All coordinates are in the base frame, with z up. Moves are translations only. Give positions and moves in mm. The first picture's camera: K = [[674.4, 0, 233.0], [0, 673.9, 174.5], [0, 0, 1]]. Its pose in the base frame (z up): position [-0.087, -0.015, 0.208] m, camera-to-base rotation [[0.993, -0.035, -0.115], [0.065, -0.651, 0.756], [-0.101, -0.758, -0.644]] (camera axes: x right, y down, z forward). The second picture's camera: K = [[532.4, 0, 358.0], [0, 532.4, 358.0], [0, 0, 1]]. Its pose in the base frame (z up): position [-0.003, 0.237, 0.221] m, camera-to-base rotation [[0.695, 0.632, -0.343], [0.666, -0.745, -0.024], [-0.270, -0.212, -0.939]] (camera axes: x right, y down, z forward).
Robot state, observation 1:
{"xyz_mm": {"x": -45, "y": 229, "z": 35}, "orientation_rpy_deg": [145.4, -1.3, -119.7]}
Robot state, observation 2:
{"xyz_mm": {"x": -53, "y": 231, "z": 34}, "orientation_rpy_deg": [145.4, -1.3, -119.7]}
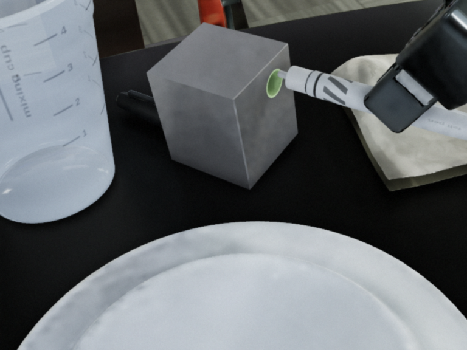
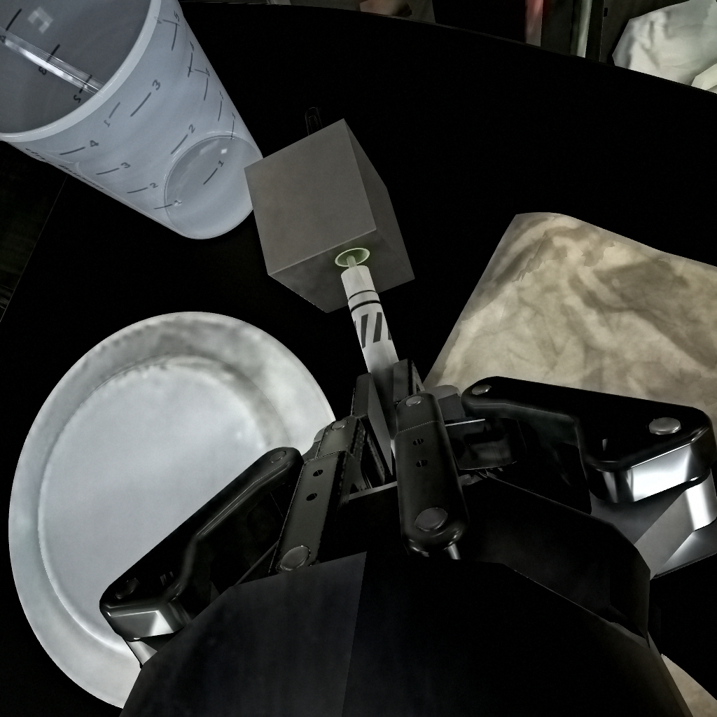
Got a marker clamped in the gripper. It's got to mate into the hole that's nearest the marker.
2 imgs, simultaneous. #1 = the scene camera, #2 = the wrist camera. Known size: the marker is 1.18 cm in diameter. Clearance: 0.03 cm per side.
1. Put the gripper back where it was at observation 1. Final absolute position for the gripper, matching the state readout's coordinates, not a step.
{"x": -45, "y": 229, "z": 35}
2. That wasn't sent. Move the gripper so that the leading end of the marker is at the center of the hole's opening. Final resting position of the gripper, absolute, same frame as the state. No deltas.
{"x": -55, "y": 232, "z": 28}
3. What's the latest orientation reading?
[145.4, -1.3, -119.7]
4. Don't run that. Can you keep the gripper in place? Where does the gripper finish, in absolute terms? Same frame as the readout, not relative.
{"x": -53, "y": 231, "z": 34}
